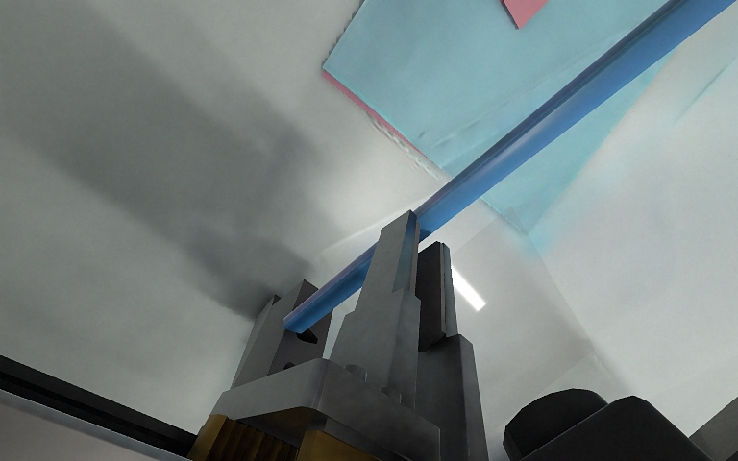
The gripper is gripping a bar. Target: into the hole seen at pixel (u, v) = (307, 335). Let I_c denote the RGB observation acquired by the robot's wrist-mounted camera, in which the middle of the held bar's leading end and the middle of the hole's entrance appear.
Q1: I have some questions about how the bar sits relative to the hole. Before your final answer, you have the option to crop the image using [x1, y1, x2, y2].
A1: [240, 280, 350, 390]
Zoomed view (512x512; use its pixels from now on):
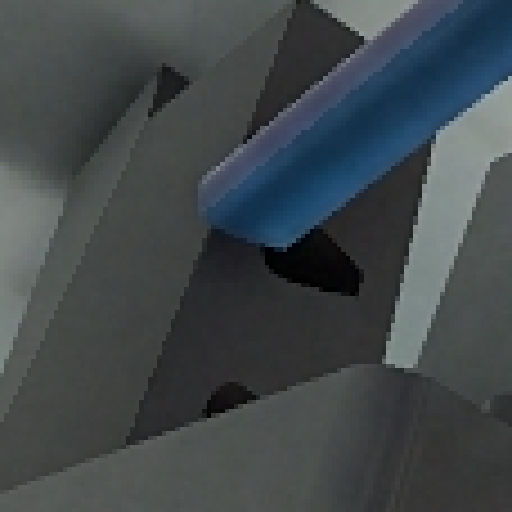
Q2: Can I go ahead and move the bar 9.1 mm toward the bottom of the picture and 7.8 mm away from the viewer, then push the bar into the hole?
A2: No. Tilt the bar's back end 2.3° toward the bottom of the picture and 5.1° toward the viewer, pivoting on its leading end. Then make that move, and push it straight in.
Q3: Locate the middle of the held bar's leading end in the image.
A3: [243, 214]
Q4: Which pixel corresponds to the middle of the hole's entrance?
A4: [313, 257]
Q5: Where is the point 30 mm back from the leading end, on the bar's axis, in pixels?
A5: [408, 83]
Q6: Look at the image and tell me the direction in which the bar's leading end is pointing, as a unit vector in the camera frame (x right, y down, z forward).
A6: [-0.71, 0.61, 0.35]
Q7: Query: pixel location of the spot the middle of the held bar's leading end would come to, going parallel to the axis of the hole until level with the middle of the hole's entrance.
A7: [232, 222]
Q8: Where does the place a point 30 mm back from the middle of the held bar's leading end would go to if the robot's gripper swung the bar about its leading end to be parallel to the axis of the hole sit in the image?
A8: [401, 100]
